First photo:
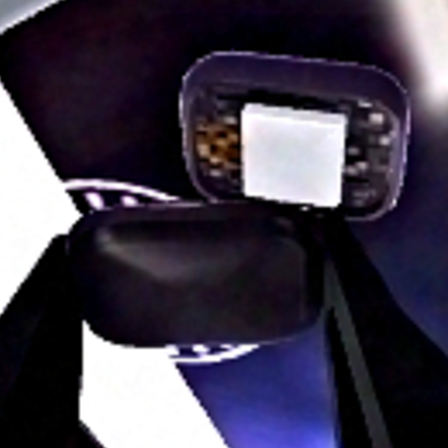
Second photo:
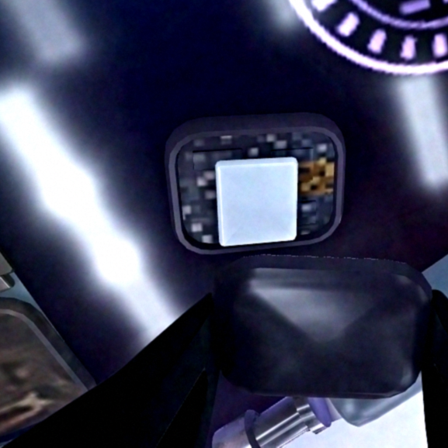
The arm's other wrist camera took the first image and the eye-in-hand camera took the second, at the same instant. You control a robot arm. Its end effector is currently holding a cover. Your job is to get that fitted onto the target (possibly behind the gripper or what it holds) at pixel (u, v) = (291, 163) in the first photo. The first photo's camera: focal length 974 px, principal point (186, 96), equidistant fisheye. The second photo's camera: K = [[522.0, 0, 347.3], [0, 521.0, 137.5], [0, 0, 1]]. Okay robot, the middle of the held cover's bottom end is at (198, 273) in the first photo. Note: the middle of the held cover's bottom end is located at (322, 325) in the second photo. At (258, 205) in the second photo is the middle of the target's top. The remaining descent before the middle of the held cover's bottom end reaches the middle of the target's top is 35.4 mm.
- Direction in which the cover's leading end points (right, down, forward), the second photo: [0.00, -0.43, 0.90]
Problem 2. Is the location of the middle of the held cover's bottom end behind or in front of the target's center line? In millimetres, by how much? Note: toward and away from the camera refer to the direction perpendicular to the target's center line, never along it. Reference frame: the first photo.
In front, 5.6 mm
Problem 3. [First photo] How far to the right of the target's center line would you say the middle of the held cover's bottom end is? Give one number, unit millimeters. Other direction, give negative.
-11.1
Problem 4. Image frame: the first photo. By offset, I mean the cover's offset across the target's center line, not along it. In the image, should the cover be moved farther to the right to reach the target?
Yes
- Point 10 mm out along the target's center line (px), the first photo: (282, 200)
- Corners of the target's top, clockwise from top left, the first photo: (239, 112), (345, 125), (339, 211), (241, 198)
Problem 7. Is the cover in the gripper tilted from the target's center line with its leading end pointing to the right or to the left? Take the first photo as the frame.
Left
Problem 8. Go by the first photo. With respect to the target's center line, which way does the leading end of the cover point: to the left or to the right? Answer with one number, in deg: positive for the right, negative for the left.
-13
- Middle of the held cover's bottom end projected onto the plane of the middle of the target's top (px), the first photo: (241, 129)
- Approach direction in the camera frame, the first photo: [0.24, -0.66, 0.71]
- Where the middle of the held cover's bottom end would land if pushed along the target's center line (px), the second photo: (296, 227)
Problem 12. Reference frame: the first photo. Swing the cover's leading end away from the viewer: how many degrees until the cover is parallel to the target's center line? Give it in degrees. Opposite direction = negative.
-4
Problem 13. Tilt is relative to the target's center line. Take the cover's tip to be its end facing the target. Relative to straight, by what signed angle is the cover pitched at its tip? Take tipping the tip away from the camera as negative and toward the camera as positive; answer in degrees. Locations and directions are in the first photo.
-4°
